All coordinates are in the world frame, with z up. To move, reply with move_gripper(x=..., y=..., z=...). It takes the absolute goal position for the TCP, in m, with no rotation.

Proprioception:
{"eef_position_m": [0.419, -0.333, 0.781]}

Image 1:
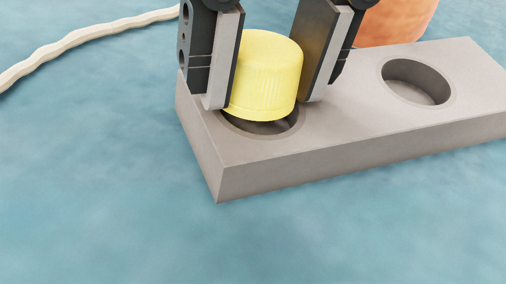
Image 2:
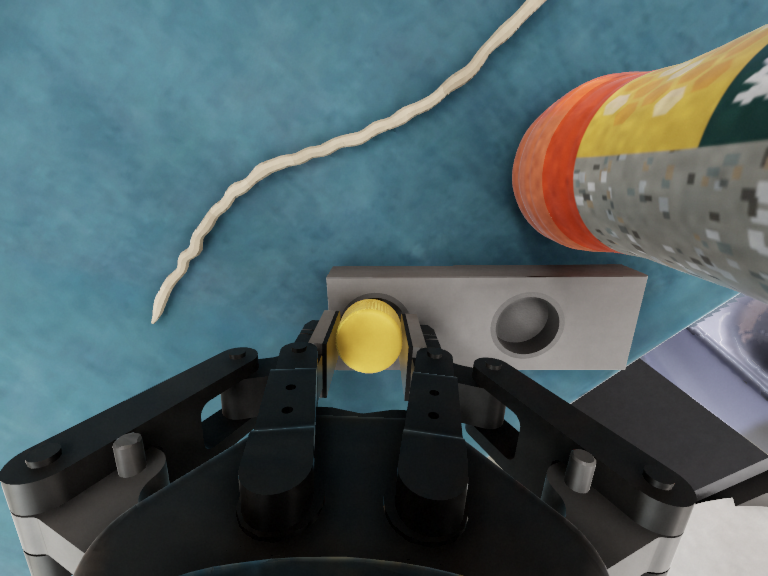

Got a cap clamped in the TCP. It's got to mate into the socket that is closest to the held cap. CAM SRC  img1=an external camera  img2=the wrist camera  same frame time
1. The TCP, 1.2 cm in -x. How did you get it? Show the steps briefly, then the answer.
Now at [0.419, -0.333, 0.781]
Move by [-0.012, 0.000, 0.000]
x: 0.419 - 0.012 = 0.407
y: -0.333 + 0.000 = -0.333
z: 0.781 + 0.000 = 0.781
=> move_gripper(x=0.407, y=-0.333, z=0.781)
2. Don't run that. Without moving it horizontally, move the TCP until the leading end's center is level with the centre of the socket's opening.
move_gripper(x=0.419, y=-0.333, z=0.778)
